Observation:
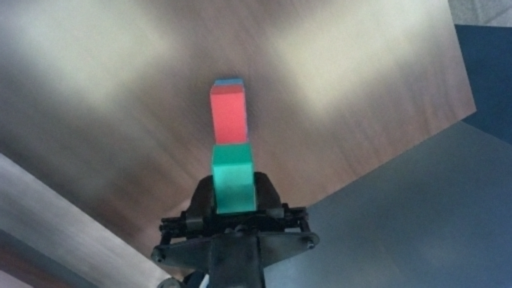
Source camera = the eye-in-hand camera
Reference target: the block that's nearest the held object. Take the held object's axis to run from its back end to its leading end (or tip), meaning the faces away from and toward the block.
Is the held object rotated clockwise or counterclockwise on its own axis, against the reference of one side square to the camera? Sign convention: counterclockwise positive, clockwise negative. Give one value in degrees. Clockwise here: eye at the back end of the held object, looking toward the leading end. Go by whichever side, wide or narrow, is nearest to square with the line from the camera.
2.7
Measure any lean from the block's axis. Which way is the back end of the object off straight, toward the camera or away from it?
Away from the camera, by 5.1°.
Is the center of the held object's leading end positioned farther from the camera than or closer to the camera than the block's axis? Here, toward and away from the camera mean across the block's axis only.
farther
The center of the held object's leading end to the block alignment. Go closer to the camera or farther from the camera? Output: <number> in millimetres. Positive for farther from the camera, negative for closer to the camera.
-32
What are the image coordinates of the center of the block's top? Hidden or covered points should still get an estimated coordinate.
[230, 126]
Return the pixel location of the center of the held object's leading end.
[234, 172]
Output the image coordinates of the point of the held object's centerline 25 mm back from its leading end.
[234, 192]
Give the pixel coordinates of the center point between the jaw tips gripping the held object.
[234, 183]
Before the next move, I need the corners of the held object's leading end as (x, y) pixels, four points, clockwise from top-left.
[213, 144], [250, 142], [252, 196], [220, 199]
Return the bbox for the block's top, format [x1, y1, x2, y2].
[209, 92, 248, 156]
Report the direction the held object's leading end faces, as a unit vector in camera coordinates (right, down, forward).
[-0.09, -0.53, 0.84]
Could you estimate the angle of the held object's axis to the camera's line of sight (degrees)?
38.5 degrees
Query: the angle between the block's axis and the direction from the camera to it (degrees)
23.1 degrees
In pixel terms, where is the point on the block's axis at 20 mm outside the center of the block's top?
[229, 135]
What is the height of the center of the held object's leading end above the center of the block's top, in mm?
25 mm
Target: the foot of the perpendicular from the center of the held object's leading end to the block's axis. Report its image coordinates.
[229, 138]
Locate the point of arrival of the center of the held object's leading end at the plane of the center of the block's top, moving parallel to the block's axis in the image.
[234, 157]
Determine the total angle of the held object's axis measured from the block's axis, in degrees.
5.1 degrees
